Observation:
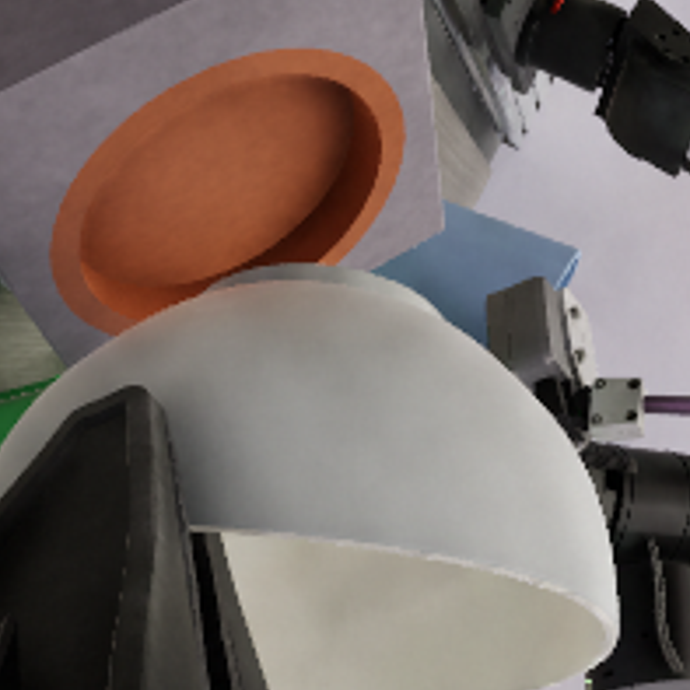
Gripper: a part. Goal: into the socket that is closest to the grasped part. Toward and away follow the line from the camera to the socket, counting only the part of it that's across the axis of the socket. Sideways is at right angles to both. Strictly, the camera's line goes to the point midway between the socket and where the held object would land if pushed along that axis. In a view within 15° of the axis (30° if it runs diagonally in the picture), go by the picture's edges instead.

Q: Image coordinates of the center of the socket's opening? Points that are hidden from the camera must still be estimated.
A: (237, 210)
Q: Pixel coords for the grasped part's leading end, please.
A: (318, 337)
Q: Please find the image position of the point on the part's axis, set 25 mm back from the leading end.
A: (305, 442)
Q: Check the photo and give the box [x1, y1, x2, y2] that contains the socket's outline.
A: [80, 74, 380, 323]
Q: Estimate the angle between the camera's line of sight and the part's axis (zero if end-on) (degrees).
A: 59
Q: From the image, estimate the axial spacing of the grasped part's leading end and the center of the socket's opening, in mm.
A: 40
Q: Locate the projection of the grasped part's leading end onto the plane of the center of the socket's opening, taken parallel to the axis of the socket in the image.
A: (237, 210)
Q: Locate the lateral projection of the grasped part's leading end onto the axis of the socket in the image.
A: (319, 336)
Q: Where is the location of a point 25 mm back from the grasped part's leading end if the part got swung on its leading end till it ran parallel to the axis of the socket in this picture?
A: (377, 427)
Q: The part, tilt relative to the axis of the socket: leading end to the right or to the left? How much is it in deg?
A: 33° right
